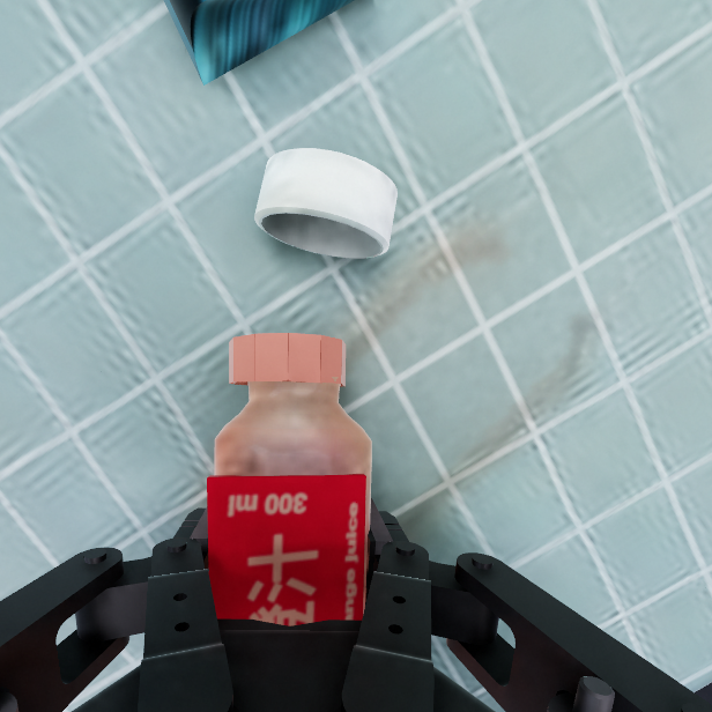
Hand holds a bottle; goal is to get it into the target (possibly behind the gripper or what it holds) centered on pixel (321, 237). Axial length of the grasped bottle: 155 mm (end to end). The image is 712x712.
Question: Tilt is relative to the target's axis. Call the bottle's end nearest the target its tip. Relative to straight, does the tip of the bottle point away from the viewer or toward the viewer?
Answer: away
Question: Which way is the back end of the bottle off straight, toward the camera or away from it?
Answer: Toward the camera, by 6°.
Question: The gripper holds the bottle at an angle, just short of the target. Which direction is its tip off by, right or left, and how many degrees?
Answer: Left, 10 degrees
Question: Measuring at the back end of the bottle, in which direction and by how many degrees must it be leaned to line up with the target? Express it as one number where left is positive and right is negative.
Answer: +10°
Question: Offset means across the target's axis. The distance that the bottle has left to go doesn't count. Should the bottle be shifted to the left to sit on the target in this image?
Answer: No
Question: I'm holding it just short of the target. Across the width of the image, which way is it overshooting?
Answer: To the left.
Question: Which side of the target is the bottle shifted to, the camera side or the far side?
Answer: The camera side, 5.1 mm.
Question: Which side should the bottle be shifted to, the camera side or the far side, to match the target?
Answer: The far side, 5.1 mm.
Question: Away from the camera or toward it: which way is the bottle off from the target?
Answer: toward
